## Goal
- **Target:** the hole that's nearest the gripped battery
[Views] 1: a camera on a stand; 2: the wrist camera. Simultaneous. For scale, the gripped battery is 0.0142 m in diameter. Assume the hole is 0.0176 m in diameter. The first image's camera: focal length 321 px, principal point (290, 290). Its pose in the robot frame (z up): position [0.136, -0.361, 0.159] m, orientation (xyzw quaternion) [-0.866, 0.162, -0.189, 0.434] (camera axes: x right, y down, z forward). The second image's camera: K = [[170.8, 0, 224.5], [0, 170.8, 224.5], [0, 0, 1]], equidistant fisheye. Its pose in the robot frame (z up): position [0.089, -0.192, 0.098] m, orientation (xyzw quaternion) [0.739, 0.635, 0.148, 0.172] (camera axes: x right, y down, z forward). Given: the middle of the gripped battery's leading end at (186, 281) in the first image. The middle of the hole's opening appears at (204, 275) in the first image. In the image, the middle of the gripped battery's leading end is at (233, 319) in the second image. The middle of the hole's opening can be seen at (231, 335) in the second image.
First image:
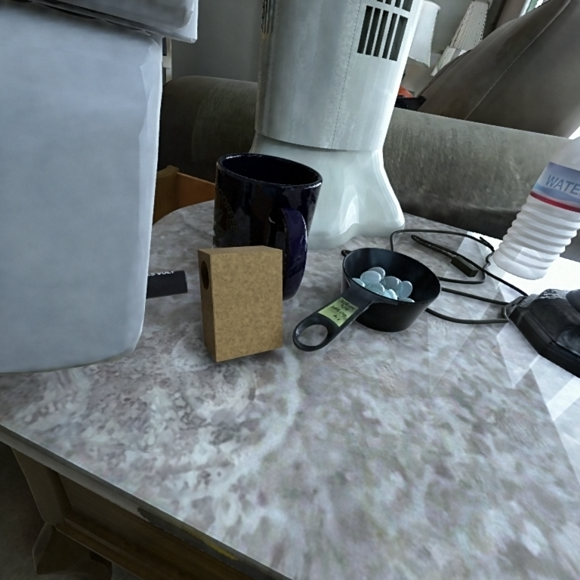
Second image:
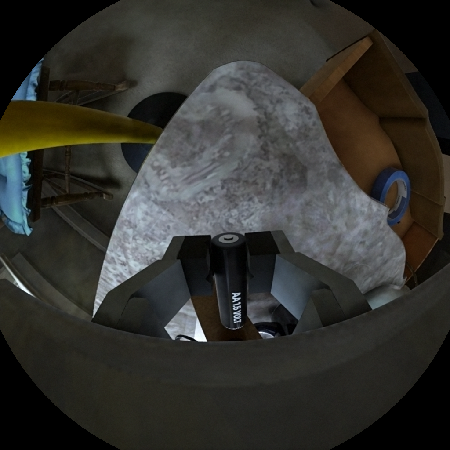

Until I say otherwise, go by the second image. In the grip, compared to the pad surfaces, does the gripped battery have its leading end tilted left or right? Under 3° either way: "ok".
ok
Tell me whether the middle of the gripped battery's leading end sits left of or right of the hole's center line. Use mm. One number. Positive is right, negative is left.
4
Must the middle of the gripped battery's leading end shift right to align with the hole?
no
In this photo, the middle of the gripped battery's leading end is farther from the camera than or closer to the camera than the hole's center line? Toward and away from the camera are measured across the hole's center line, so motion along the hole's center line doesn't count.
farther
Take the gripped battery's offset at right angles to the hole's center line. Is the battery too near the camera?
No
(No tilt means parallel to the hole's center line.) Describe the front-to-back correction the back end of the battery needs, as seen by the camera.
Leaning toward the camera
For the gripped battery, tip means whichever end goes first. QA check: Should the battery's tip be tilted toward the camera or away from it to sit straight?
The tip should be tilted 4° away from the camera.
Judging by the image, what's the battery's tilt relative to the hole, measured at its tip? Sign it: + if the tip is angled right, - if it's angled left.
-6°
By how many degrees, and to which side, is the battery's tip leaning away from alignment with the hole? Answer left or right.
6 degrees, left
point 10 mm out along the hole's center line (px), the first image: (187, 276)
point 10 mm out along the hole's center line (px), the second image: (228, 327)
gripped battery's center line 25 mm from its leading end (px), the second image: (231, 286)
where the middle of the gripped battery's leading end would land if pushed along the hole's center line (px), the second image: (235, 327)
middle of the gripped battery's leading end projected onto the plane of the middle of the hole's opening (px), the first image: (203, 279)
